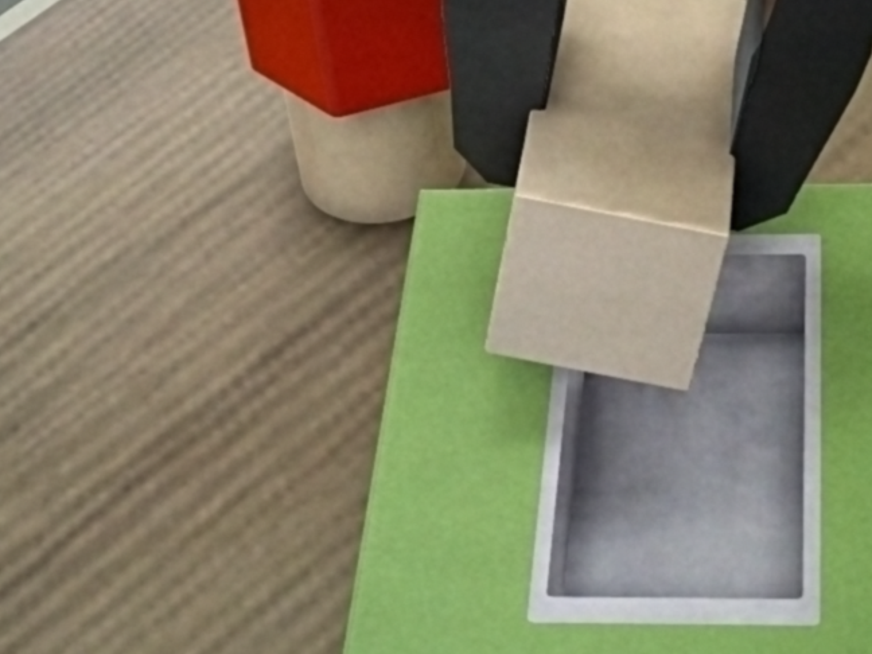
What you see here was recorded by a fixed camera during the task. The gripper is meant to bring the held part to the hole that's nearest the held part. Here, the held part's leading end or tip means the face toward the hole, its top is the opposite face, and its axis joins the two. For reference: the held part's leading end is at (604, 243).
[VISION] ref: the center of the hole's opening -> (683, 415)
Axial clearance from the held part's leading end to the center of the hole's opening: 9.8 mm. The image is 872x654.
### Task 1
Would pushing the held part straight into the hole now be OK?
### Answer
No. Swing the held part's top 14° left and 5° toward the camera, pivoting on its leading end. Shift the held part 9.6 mm right and 27.7 mm toward the camera. Then guide it straight in.
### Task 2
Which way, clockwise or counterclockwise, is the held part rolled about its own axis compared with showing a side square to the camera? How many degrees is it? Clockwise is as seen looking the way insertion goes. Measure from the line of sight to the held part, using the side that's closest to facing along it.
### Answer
counterclockwise, 3°
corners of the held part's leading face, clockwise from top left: (529, 111), (710, 146), (688, 393), (483, 354)
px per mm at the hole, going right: 6.9
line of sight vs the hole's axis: 44°
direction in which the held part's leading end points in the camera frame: [-0.14, 0.78, 0.61]
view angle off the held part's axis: 54°
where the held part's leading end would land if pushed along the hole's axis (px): (608, 290)
